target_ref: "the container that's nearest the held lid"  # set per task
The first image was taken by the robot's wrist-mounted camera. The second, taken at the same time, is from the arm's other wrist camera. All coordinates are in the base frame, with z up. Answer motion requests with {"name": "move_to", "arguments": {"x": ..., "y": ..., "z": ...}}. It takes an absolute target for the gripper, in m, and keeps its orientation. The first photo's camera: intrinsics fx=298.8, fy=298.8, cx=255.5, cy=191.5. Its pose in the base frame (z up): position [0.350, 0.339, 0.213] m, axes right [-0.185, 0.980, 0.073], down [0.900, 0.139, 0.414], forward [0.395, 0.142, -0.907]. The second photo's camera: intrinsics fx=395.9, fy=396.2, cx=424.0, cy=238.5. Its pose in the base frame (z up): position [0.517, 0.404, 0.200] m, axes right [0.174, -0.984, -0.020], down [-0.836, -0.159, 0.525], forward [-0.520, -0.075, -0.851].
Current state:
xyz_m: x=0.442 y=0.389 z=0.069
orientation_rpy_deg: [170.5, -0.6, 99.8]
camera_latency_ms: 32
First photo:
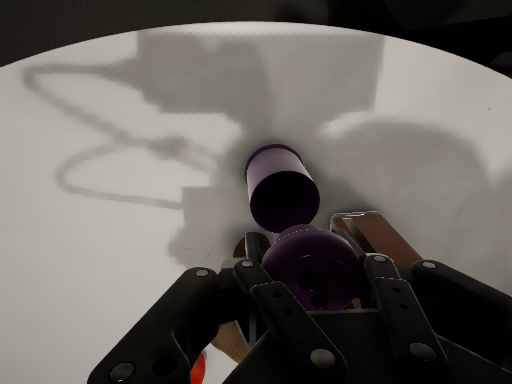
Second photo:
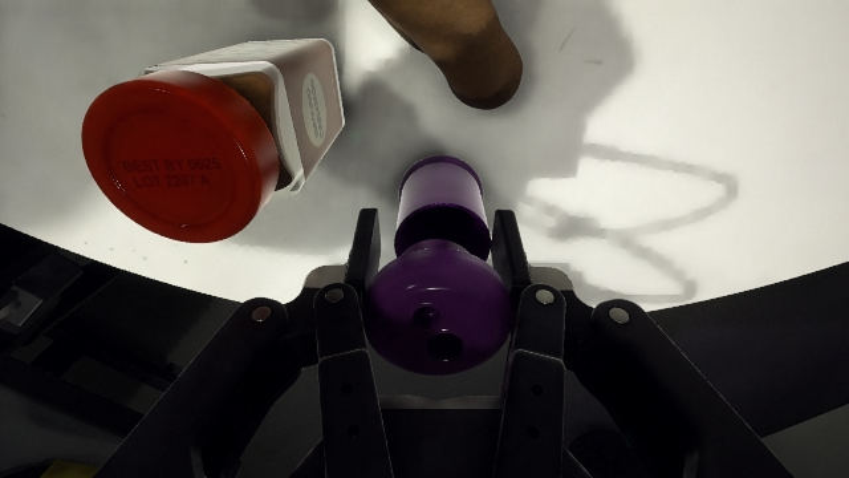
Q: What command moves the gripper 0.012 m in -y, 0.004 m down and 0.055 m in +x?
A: {"name": "move_to", "arguments": {"x": 0.497, "y": 0.377, "z": 0.065}}
